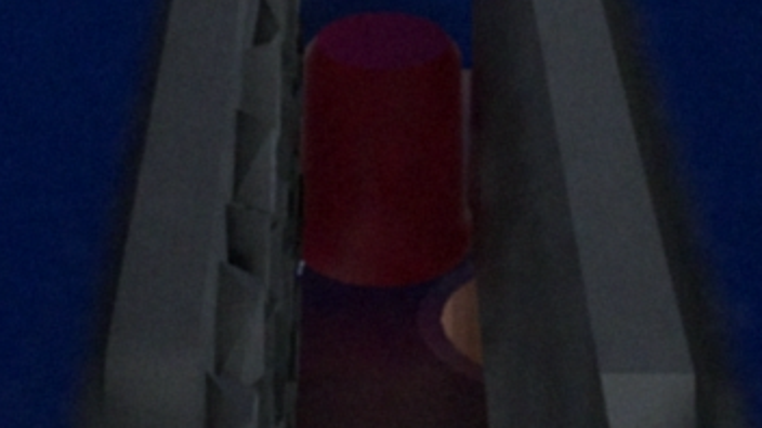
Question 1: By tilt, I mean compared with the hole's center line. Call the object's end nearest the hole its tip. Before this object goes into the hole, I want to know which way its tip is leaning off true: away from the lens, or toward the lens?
Away from the lens

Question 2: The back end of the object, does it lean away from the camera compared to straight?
No

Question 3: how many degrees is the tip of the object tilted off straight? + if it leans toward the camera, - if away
-4°

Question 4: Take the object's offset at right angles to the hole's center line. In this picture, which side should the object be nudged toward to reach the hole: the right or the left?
It should be nudged toward the right.
